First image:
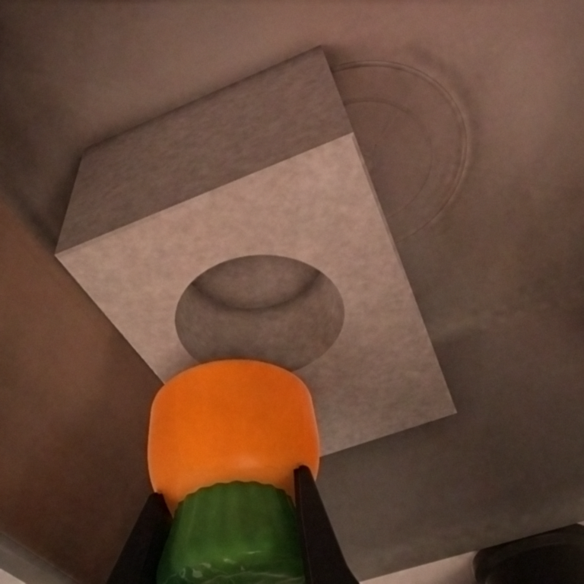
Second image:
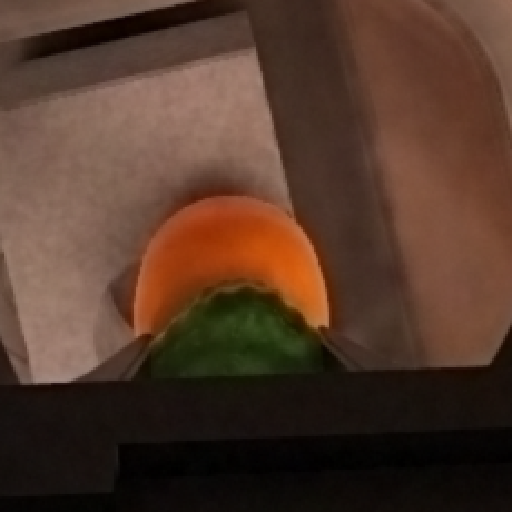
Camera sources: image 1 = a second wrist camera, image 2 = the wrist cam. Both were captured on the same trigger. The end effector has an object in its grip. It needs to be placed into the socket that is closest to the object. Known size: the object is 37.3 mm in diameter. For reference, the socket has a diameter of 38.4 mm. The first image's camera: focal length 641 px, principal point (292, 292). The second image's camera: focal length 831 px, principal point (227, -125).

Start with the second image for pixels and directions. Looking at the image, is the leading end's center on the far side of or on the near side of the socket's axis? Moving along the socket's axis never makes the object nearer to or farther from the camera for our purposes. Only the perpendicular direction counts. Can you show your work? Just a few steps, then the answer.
The second image: leading end at (230, 284), socket at (181, 333)
The first image: leading end at (232, 408), socket at (260, 321)
Let g be the gap along the axis, d the offset away from the second image's camera, and s the offset to the right in the second image
s ≈ 10.1 mm
In the second image it looks -9.4 mm out along the axis: 0.5 g + 0.86 d - 0.04 s = -9.4
In the first image it looks 19.4 mm out along the axis: 0.69 g - 0.72 d + 0.07 s = 19.4
Solving: g = 10.1 mm, d = -16.3 mm
=> Near side

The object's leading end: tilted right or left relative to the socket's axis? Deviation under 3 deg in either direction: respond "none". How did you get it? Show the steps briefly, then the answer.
Leading end at (230, 284)
30 mm back along its center line: (232, 363)
If it were straight, that would be at (233, 375)
The difference has a component of 1.4 px left
At about 5.92 px/mm, that's 1.4 / 5.92 = 0.2 mm
Its rear end leans asin(0.2 / 30) = 0° that way
=> none

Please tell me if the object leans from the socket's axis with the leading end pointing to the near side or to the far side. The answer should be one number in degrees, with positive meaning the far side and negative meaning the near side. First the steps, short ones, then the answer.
If it were straight, the object would be seen about 27° from end-on
It's seen about 23° from end-on
Its rear end leans 27 - 23 = 4° to the near side, so its leading end points to the far side
=> 4

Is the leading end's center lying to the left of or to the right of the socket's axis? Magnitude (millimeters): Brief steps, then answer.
Leading end at (230, 284), socket at (181, 333)
Gap along the axis ≈ 10.1 mm
Pushed straight in, it lands at (229, 260)
Its miss has a component of 46.5 px right
Scale that way ≈ 4.6 px/mm
Offset = 46.5 / 4.6 = 10.1 mm
=> 10.1 mm right
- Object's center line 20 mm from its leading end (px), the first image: (237, 487)
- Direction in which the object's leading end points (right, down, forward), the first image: [-0.12, -0.70, 0.70]
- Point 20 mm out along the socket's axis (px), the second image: (177, 393)
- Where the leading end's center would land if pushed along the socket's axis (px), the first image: (230, 375)

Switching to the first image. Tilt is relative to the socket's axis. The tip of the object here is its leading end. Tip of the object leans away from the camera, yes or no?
No

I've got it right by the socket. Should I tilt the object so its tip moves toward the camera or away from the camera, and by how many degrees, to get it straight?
Tip away from the camera, 4°

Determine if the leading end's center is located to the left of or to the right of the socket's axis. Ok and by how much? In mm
7.8 mm left

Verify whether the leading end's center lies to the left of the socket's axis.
Yes
